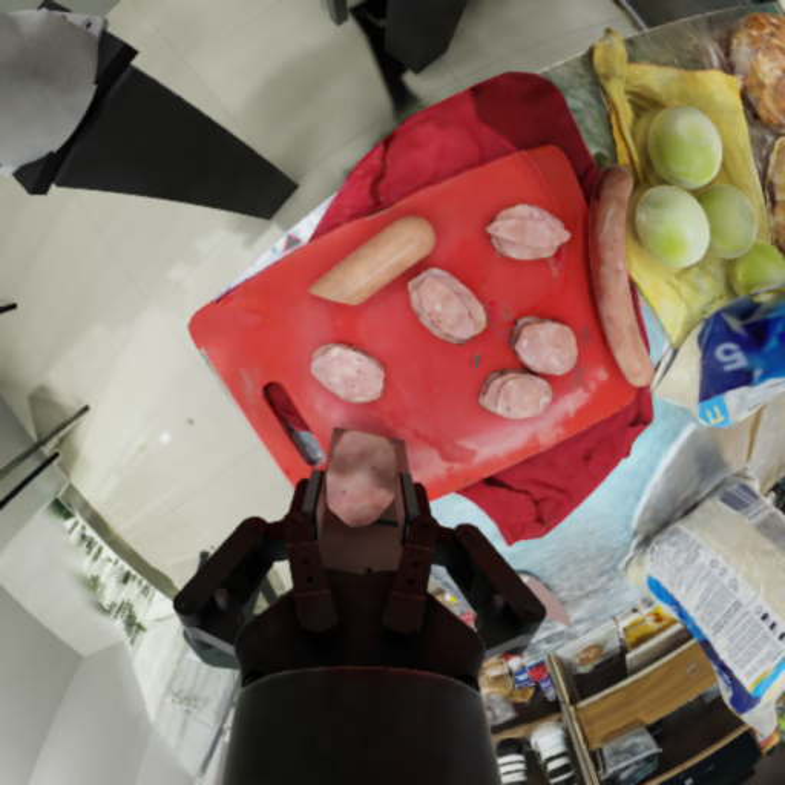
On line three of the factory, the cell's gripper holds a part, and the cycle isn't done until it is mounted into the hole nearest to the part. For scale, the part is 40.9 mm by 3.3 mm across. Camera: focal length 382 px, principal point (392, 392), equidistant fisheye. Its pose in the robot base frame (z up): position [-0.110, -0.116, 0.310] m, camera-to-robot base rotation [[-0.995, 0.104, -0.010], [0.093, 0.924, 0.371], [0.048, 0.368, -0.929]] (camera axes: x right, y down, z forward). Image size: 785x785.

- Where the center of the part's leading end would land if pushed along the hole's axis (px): (362, 529)
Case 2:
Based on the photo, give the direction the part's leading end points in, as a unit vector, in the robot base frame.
[0.10, 1.00, -0.01]
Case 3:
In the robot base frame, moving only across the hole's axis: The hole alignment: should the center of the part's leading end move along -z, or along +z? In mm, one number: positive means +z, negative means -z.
-9.9
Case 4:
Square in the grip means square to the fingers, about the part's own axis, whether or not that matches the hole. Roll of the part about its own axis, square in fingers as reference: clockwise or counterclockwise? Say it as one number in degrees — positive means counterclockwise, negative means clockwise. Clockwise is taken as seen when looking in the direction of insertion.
+19
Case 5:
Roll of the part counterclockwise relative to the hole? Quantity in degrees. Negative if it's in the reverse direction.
+20
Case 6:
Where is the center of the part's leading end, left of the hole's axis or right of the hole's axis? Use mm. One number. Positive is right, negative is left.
-2.0
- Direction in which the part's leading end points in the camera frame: [0.00, 0.93, 0.38]
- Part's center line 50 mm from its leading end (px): (360, 452)
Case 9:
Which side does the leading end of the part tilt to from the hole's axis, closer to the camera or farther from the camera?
Farther
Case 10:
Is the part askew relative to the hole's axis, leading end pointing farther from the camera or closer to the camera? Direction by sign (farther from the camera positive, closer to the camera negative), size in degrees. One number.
+3
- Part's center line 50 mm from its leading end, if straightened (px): (382, 453)
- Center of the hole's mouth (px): (368, 520)
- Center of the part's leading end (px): (363, 524)
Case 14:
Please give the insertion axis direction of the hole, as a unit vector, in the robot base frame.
[0.32, 0.95, 0.00]
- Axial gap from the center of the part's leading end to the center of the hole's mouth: 4.1 mm
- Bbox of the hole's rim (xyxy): [333, 512, 402, 527]
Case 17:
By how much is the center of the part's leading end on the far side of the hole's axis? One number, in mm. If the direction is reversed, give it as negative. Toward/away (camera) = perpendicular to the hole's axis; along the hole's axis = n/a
-10.3
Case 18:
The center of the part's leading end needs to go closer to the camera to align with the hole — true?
No
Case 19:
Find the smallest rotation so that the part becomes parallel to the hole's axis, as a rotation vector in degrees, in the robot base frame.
[1, 0, -13]
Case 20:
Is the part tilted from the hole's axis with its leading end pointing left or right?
Right
